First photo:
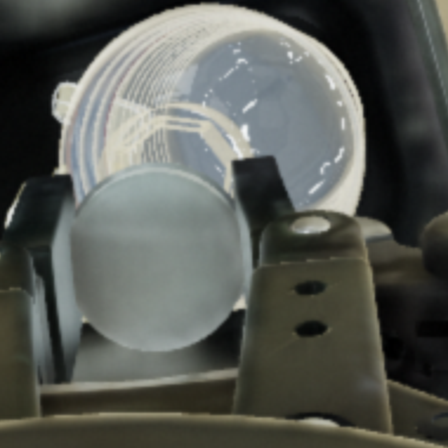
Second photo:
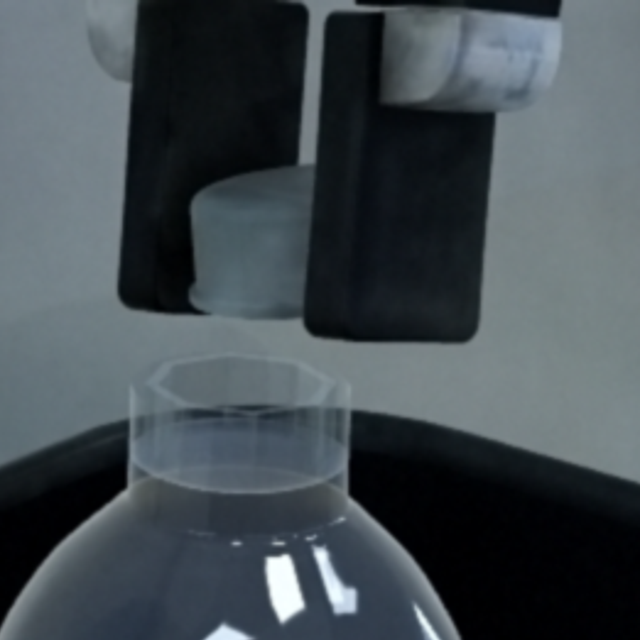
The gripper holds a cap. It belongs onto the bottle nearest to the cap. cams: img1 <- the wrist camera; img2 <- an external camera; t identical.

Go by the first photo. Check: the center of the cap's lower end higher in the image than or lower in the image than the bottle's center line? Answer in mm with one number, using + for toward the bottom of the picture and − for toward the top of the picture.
10.3

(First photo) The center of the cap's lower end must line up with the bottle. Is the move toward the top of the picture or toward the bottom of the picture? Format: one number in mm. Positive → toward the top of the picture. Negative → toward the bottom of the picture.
10.3

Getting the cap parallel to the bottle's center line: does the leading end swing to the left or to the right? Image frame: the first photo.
right

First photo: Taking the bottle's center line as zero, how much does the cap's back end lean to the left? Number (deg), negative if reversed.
-8.9

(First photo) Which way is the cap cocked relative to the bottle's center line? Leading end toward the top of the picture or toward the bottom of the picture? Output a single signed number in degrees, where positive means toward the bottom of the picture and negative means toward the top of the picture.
2.8
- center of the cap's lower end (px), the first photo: (157, 253)
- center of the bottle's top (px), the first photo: (170, 183)
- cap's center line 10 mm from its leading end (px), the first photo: (155, 261)
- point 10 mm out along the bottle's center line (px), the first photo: (159, 189)
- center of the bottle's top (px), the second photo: (241, 383)
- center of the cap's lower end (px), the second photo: (316, 289)
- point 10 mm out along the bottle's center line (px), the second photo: (243, 300)
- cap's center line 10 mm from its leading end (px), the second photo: (307, 205)
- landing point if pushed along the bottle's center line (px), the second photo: (313, 368)
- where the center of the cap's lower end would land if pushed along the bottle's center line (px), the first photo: (168, 244)

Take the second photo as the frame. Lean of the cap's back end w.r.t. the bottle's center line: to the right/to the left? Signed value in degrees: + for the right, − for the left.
-7.7

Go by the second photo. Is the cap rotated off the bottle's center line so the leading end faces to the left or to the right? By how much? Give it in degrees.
7.7 degrees right
